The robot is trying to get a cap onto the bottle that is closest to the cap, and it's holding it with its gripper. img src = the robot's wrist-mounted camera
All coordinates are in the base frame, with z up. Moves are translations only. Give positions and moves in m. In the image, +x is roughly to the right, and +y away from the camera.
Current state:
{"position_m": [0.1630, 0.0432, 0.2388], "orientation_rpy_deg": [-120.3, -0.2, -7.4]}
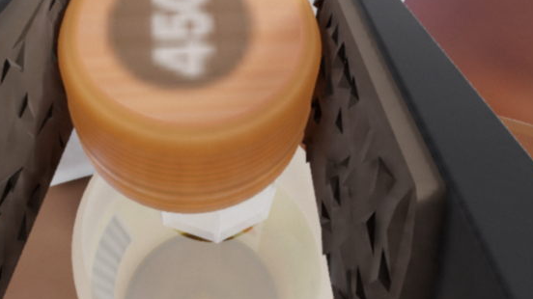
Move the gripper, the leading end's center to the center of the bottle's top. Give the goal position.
[0.1672, 0.0470, 0.2189]
